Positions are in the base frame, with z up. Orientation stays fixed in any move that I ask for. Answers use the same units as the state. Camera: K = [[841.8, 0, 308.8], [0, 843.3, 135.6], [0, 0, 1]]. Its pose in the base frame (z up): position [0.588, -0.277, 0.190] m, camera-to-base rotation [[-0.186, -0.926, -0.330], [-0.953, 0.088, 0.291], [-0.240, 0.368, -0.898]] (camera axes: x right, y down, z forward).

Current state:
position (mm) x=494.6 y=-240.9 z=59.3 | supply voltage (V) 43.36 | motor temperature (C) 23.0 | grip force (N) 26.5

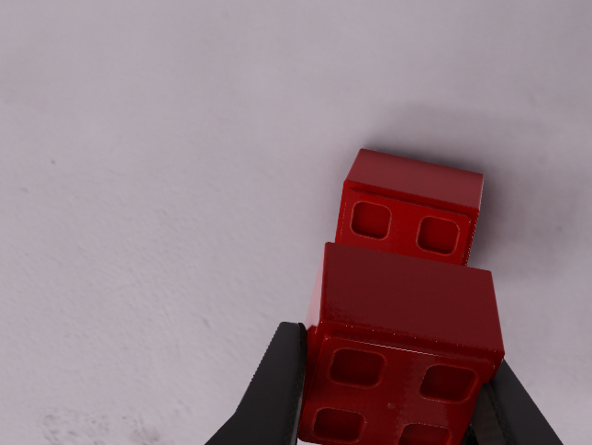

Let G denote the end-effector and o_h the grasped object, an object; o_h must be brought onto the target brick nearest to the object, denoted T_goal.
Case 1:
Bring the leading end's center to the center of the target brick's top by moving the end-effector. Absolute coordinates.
x=488.7 y=-236.9 z=26.5
